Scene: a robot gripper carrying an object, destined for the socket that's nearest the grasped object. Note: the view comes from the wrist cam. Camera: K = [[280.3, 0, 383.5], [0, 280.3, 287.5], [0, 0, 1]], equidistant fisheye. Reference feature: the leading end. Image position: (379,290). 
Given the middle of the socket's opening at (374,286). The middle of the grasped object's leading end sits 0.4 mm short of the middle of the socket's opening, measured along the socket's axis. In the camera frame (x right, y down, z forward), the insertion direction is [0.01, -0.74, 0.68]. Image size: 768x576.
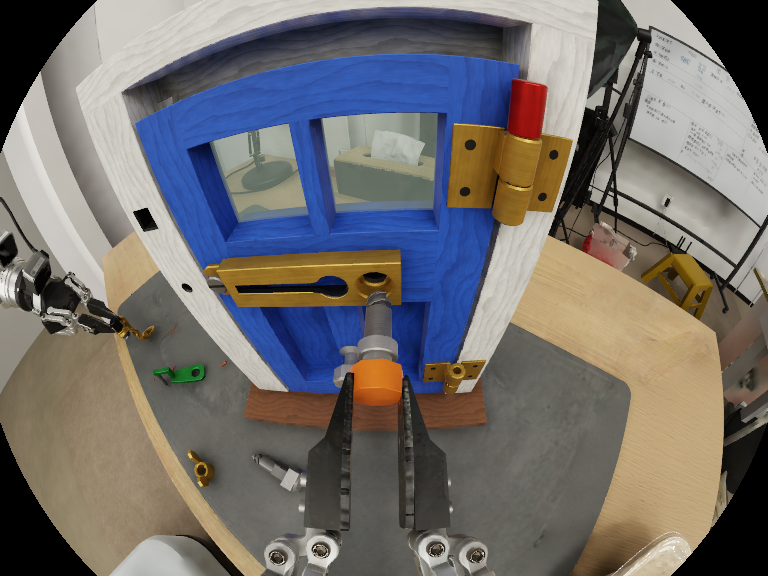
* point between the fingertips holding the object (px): (376,373)
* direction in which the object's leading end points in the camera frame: [0.01, -0.74, 0.68]
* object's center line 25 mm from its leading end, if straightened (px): (378,332)
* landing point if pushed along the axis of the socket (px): (379,289)
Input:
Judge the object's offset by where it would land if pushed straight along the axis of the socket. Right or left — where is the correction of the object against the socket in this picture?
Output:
Left
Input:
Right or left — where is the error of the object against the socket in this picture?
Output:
Right
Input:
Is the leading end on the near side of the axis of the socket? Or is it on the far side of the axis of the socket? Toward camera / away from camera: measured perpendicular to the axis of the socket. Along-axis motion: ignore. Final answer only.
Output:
far side
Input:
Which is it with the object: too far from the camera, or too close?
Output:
Too far from the camera, 2.4 mm.
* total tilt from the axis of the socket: 0.1°
